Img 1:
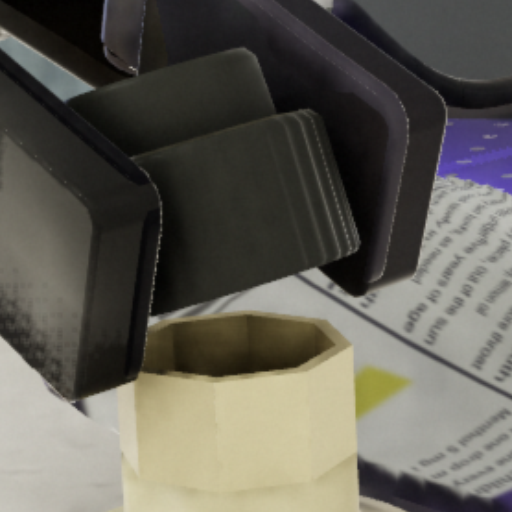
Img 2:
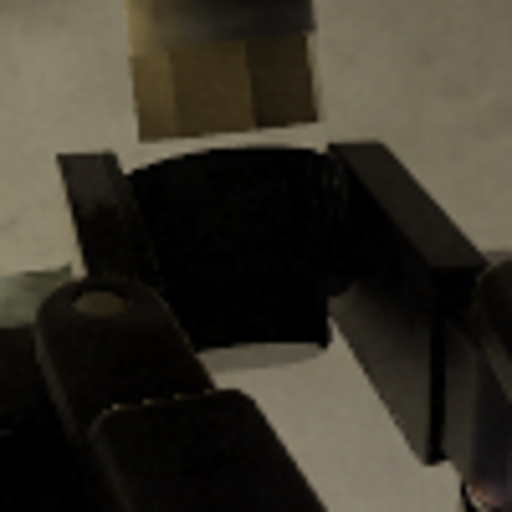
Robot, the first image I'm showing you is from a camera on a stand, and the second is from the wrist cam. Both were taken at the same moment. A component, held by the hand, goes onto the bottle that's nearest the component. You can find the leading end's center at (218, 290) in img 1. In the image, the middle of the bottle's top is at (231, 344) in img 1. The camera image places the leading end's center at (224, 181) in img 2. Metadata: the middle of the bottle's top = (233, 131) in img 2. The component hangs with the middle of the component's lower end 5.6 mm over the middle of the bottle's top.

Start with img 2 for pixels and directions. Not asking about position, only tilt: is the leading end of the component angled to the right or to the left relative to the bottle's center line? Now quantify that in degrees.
left, 0.4°

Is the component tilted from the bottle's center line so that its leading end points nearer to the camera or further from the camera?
further

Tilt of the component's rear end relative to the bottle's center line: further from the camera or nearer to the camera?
nearer
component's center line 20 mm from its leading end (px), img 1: (156, 81)
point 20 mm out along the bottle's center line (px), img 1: (221, 133)
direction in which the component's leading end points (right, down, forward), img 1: [0.29, 0.96, -0.04]
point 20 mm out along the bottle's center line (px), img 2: (255, 303)
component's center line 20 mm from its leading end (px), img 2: (247, 353)
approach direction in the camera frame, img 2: [-0.12, -0.99, 0.06]
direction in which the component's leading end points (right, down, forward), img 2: [-0.07, -0.92, 0.38]
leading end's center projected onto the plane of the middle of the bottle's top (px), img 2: (218, 133)
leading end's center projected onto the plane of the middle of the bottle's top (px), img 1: (221, 350)
